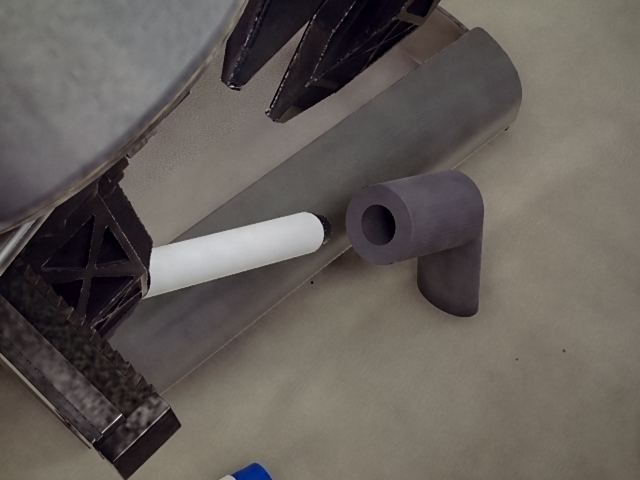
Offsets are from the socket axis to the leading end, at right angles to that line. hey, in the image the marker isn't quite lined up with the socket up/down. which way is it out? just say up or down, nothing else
up
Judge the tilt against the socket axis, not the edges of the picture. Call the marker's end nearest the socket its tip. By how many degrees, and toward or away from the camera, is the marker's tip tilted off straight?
4.8 degrees, away from the camera.
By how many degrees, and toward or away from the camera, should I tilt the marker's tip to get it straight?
4.8 degrees, toward the camera.
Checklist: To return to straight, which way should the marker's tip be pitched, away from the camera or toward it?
The tip should be pitched 4.8° toward the camera.
